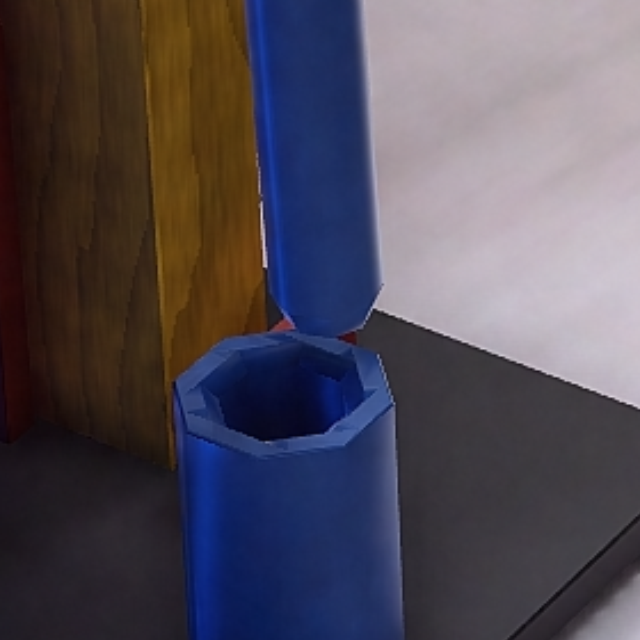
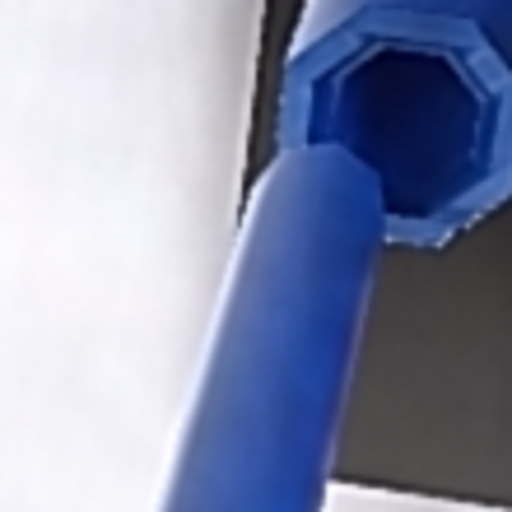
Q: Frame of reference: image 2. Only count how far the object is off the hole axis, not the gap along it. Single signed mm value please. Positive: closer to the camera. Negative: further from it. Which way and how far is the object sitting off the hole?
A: -1.8

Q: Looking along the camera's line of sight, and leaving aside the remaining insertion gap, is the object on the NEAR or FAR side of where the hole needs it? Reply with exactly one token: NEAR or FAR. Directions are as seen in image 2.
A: FAR

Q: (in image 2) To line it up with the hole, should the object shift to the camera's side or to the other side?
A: the camera's side

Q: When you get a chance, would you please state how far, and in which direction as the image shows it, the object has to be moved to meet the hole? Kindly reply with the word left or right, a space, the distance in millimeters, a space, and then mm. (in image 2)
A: right 4.2 mm

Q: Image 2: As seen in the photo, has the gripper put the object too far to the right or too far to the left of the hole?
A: It has put it too far to the left.
